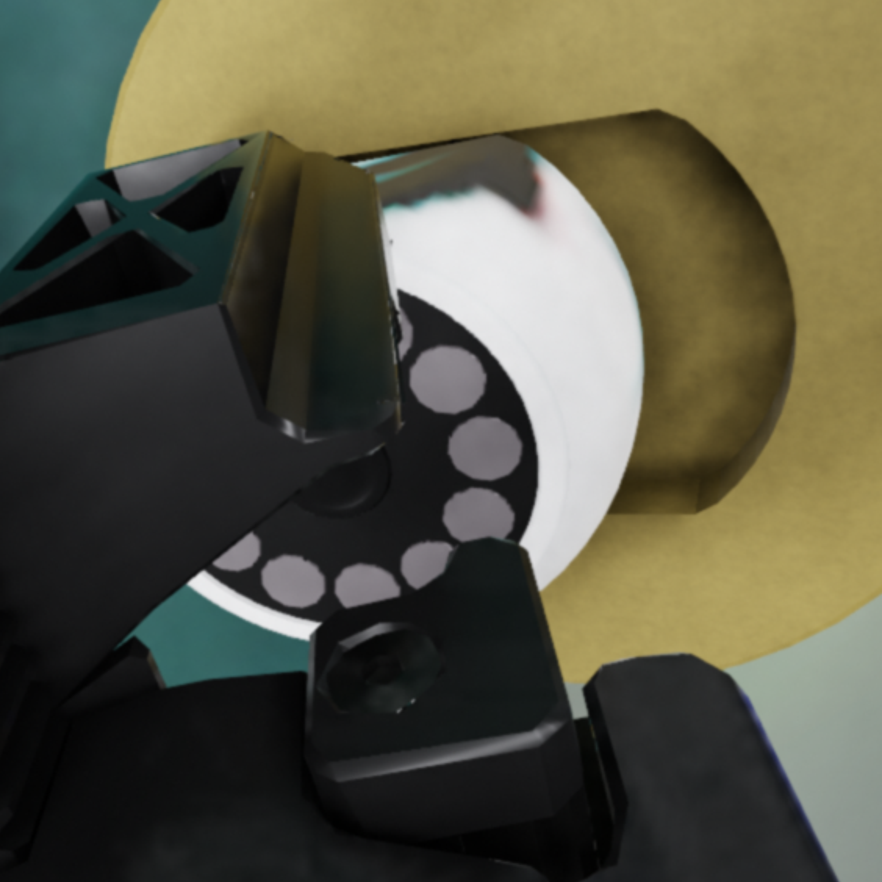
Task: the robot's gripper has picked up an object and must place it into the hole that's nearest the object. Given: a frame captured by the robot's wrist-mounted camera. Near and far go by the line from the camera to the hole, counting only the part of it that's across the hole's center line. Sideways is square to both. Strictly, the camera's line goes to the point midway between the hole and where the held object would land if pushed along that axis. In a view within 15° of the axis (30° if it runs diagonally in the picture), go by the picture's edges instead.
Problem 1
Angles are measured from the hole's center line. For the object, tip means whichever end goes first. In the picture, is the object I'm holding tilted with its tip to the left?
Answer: Yes
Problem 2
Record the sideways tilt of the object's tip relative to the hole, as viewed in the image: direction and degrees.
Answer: Left, 8°
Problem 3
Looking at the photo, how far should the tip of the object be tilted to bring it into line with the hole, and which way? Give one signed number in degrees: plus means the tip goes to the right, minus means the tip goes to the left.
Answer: 8°
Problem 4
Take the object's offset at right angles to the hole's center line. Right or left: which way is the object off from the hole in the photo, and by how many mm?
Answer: Left, 15 mm
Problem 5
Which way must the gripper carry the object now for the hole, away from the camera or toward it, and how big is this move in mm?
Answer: Toward the camera, 11 mm.
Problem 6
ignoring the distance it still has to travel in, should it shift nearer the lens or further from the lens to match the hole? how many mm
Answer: nearer the lens, 11 mm
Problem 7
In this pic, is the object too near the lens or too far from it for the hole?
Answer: Too far
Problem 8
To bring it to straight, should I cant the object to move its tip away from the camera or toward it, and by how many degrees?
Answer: Tip toward the camera, 7°
